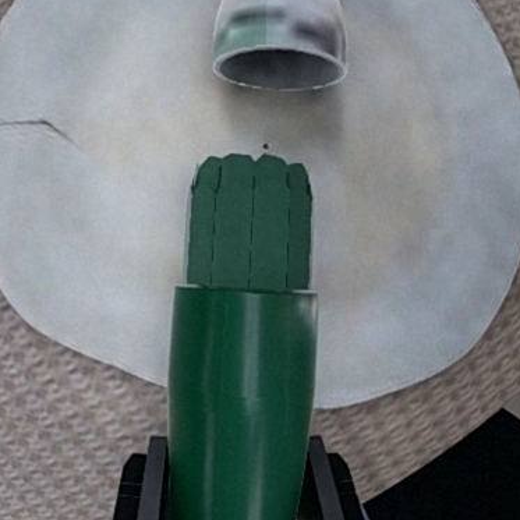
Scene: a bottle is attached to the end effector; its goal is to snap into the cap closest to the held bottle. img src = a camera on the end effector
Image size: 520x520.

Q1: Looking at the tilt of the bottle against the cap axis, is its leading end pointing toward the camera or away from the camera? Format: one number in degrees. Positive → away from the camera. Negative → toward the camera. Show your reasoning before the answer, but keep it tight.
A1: If it were straight, the bottle would be seen about 84° from end-on
It's seen about 75° from end-on
Its rear end leans 84 - 75 = 9° toward the camera, so its leading end points away from the camera
=> 9
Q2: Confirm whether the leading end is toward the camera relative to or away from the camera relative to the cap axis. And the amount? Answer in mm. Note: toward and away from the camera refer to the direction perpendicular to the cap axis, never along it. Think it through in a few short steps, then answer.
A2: Leading end at [252, 169], cap at [279, 71]
Gap along the axis ≈ 29.8 mm
Pushed straight in, it lands at [256, 62]
Its miss has a component of 8.2 px toward the camera
Scale that way ≈ 1.18 px/mm
Offset = 8.2 / 1.18 = 6.9 mm
=> Toward, 6.9 mm
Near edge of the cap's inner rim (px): [282, 49]
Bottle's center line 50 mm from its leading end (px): [242, 360]
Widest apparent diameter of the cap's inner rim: 121 px
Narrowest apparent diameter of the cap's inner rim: 39 px
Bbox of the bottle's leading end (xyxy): [195, 151, 308, 182]
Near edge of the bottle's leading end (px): [251, 151]
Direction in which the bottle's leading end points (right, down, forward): [0.05, -1.00, 0.00]
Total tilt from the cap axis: 10°
